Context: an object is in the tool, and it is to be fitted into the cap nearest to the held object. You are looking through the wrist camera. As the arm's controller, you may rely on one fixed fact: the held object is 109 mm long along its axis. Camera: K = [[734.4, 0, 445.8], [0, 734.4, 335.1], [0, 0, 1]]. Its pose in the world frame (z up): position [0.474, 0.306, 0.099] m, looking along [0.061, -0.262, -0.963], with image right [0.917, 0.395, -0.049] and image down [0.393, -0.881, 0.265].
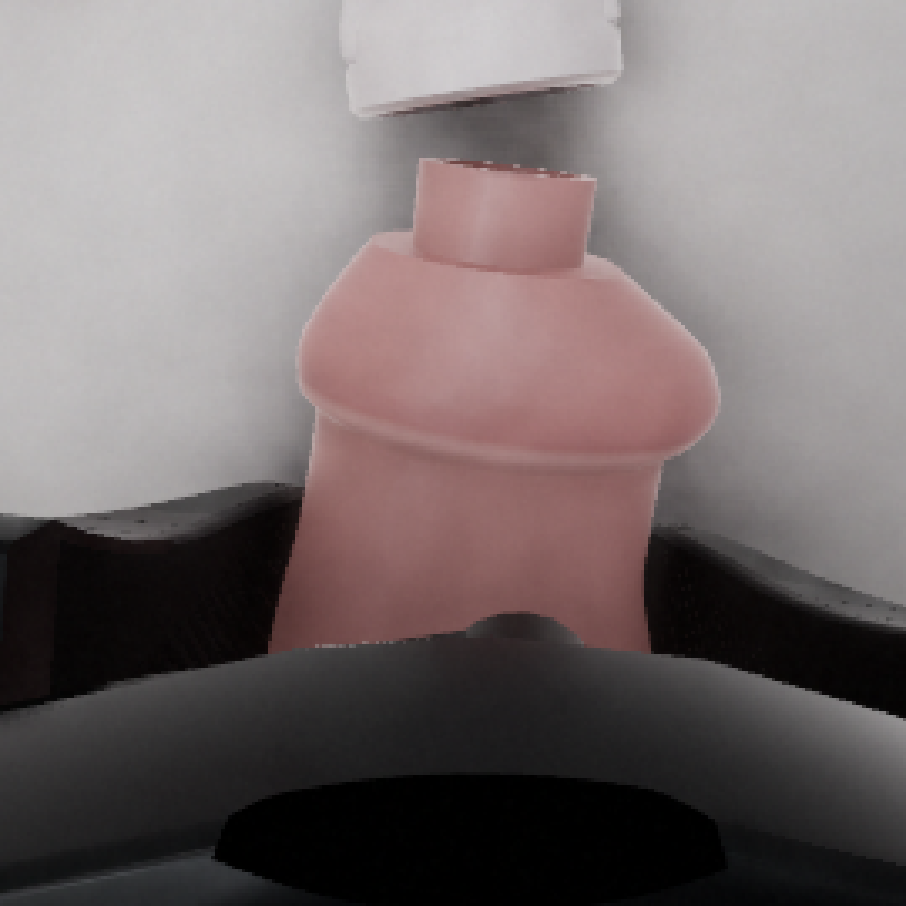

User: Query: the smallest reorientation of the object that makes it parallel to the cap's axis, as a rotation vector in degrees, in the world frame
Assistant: [0, 0, 14]

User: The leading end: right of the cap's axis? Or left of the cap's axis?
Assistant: right

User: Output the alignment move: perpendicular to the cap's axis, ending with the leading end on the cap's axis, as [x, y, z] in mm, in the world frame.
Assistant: [-1.3, -0.8, -1.6]

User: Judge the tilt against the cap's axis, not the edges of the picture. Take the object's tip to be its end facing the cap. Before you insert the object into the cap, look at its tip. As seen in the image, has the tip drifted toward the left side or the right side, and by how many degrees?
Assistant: The right side, 14.3 degrees

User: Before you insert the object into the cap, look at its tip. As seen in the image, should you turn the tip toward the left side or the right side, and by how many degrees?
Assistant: The left side, 14.3 degrees

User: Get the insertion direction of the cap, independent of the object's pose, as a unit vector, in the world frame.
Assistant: [-0.52, 0.86, 0.01]
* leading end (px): [508, 168]
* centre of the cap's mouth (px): [485, 101]
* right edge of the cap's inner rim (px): [601, 84]
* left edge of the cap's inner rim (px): [372, 117]
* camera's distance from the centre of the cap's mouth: 8.2 cm
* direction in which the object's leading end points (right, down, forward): [0.11, -0.96, -0.27]
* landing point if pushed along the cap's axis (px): [500, 98]
